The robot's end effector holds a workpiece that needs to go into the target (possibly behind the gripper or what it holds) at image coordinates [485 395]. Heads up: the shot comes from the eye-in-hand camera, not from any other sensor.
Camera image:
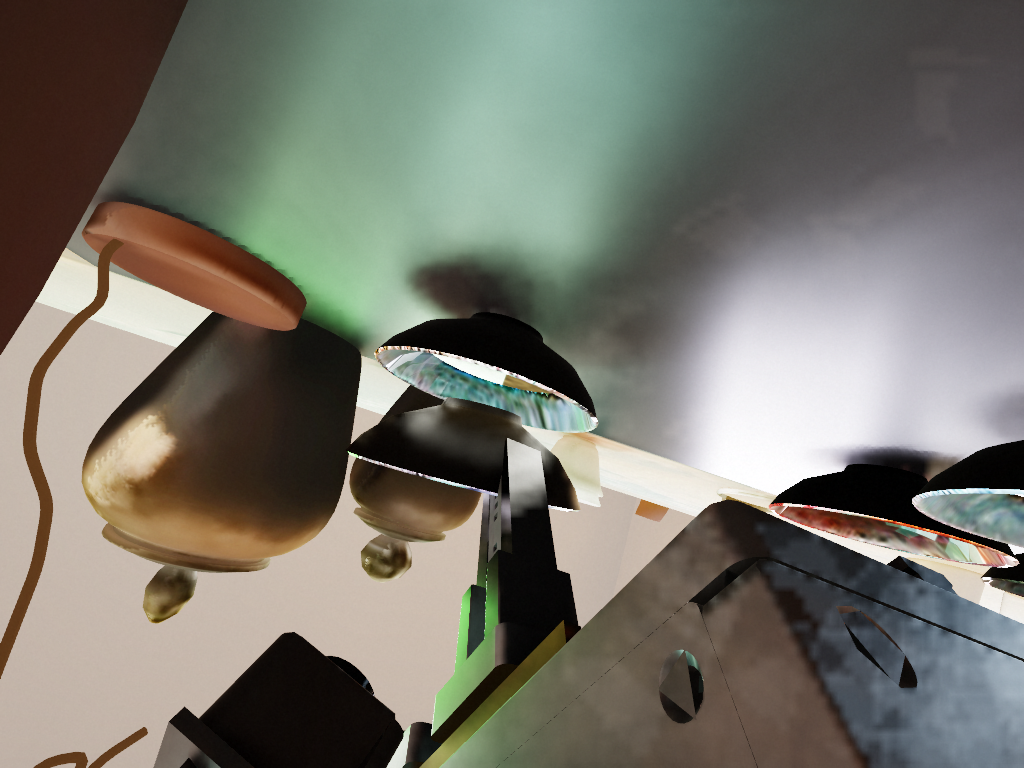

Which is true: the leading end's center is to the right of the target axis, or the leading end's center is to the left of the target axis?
Right
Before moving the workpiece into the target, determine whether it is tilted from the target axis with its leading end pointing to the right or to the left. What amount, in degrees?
3° left
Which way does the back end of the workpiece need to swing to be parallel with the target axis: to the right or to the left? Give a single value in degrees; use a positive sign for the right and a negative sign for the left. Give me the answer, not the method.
-3
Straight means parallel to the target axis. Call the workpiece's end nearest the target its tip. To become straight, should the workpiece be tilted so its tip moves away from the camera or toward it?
It should be tilted so its tip moves away from the camera.
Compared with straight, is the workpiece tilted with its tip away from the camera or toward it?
It's tilted with its tip toward the camera.
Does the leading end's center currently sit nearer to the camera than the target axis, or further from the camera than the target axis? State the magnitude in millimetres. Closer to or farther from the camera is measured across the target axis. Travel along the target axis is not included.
0.5 mm further
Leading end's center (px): [483, 408]
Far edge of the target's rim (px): [480, 411]
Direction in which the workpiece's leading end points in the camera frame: [0.25, -0.95, 0.17]
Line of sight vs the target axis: 79°
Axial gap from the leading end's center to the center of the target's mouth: 4.8 mm
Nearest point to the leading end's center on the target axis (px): [481, 407]
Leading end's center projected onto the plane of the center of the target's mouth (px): [487, 396]
